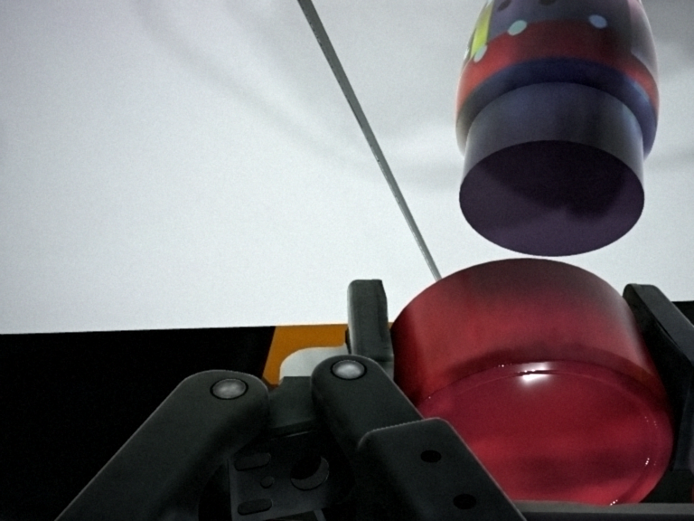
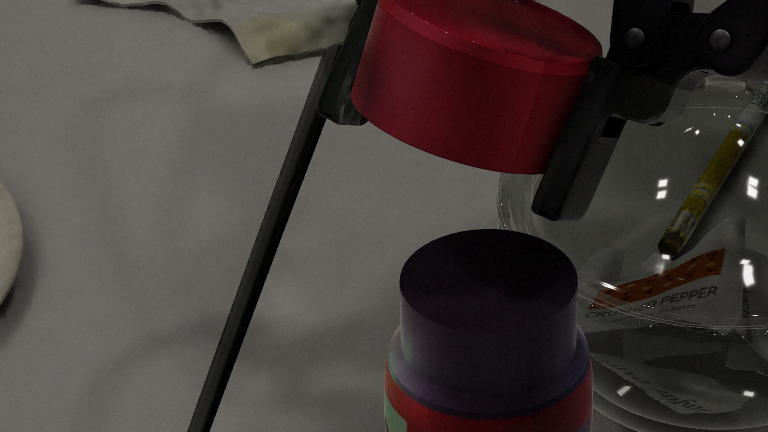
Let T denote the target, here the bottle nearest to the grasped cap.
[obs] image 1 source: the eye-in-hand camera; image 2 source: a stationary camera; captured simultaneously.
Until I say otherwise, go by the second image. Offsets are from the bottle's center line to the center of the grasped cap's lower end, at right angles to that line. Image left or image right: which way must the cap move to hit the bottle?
Image right

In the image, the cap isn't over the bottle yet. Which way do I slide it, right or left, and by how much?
Right, 6 mm

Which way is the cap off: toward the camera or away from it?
Away from the camera, 2 mm.

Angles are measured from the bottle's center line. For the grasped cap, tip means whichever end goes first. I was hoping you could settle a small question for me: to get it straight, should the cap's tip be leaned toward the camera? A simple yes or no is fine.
No

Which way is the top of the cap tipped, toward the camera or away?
away

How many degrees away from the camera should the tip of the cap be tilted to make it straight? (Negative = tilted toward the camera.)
13°

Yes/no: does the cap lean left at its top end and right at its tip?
no

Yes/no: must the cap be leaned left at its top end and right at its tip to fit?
yes
